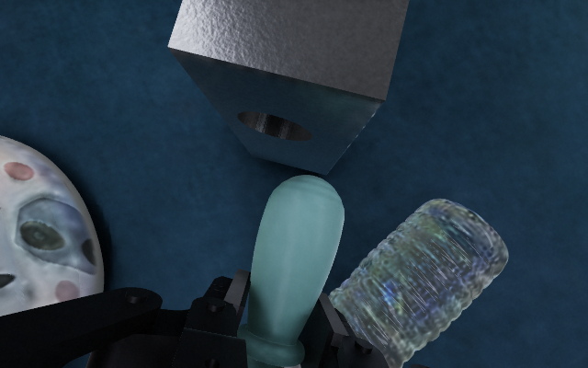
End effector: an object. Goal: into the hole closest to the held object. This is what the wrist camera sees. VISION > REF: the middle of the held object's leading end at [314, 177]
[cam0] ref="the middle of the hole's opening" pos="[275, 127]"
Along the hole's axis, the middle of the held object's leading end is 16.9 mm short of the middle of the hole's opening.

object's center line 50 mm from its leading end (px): [282, 299]
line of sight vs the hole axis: 75 degrees
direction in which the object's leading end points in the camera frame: [0.26, -0.93, 0.24]
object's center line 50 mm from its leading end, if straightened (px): [284, 295]
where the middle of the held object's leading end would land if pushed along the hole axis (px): [324, 139]
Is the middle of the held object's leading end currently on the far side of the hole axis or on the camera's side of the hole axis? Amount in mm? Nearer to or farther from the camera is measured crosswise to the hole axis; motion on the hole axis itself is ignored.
camera's side, 2.3 mm
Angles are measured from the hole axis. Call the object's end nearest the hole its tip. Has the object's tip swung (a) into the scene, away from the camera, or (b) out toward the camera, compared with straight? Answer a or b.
a
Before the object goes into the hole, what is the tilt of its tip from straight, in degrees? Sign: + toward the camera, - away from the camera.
-8°
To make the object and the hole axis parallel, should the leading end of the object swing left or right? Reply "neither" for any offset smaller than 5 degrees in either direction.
neither
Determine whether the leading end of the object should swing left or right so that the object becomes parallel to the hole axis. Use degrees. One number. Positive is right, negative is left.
-1
